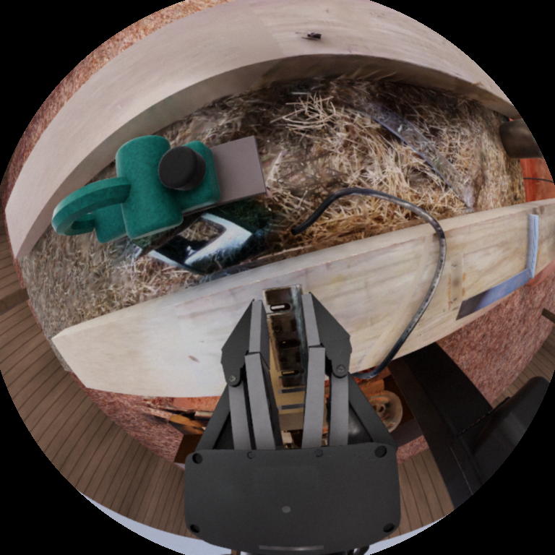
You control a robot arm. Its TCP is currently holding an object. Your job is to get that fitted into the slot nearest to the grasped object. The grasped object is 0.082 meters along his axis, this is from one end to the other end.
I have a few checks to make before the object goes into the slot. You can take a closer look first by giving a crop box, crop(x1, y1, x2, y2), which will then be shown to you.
crop(220, 280, 380, 440)
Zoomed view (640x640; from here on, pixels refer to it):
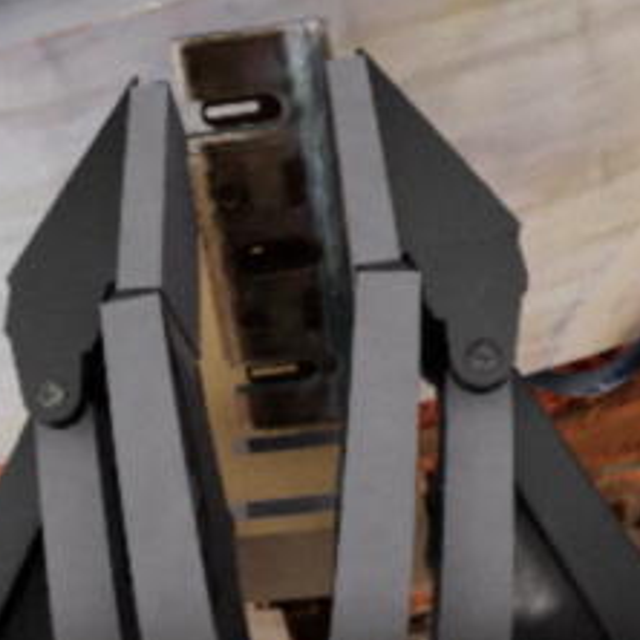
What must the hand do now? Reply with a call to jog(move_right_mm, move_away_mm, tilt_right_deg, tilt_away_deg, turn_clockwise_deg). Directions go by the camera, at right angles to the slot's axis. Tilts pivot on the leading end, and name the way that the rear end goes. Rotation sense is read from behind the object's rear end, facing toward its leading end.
jog(0.2, 2.9, -1, -10, 0)
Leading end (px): (308, 423)
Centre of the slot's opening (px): (312, 439)
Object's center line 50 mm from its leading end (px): (276, 203)
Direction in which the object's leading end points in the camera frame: [0.15, 0.98, 0.13]
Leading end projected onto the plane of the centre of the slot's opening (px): (312, 449)
